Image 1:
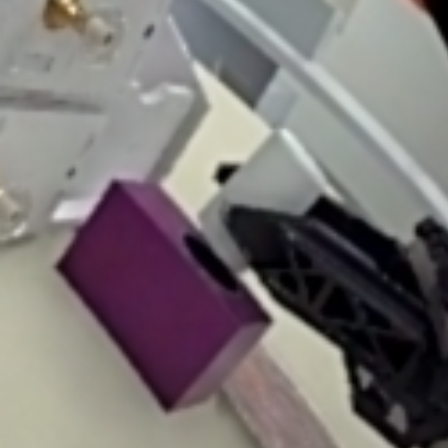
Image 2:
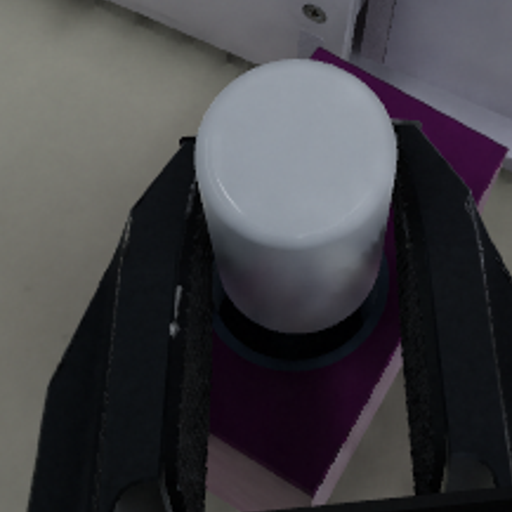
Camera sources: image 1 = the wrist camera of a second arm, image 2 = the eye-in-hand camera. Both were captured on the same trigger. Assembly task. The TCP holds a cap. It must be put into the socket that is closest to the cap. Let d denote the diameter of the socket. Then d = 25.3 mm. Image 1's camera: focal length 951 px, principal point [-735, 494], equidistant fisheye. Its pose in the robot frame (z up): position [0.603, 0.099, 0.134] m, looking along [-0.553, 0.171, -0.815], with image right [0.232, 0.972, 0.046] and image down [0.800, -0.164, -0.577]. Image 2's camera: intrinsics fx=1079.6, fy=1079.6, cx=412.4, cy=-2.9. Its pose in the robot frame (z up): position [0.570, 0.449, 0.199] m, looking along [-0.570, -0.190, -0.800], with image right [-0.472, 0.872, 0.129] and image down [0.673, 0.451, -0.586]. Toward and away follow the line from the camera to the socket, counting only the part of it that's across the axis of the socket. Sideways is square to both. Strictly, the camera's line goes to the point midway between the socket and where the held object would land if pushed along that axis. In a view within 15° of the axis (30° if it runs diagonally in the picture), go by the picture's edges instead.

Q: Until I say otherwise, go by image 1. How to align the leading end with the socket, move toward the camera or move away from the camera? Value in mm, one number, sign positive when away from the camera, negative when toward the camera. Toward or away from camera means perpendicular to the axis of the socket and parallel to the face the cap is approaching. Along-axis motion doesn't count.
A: 0.0
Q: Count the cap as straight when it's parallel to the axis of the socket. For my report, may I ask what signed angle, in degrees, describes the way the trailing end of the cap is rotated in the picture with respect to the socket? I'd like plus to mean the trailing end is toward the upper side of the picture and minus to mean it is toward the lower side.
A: -7°
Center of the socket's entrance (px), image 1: [211, 262]
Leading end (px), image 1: [221, 243]
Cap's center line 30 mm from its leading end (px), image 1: [279, 181]
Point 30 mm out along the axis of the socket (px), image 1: [261, 192]
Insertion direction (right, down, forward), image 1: [-0.05, 0.58, 0.82]
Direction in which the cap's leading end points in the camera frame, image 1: [-0.09, 0.47, 0.88]
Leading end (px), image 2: [299, 250]
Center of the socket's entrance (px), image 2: [295, 276]
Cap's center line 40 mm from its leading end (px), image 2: [296, 152]
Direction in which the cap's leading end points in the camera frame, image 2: [-0.08, 0.49, 0.87]
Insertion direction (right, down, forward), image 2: [-0.13, 0.59, 0.80]
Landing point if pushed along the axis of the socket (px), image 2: [297, 270]
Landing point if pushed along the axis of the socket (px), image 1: [209, 260]
